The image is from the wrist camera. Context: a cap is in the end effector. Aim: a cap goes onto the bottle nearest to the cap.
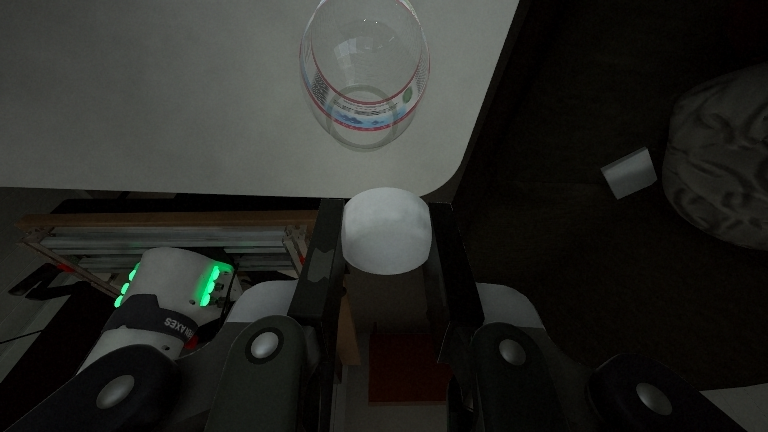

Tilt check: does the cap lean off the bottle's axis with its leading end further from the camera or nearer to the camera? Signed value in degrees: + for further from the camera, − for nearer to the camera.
+3
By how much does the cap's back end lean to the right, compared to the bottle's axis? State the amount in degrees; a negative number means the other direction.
-2
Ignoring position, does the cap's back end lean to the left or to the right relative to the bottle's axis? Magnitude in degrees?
2 degrees left
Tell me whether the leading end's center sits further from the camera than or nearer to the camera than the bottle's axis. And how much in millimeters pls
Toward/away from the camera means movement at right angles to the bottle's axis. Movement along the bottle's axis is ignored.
11 mm further
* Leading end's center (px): (386, 220)
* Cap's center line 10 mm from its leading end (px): (386, 246)
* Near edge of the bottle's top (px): (360, 107)
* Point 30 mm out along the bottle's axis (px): (357, 196)
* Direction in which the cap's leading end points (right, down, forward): [0.01, -0.72, 0.69]
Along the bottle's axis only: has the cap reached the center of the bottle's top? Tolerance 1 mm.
No
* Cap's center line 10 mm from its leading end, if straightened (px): (387, 247)
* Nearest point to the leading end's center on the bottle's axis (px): (357, 196)
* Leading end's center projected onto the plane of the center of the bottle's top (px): (384, 162)
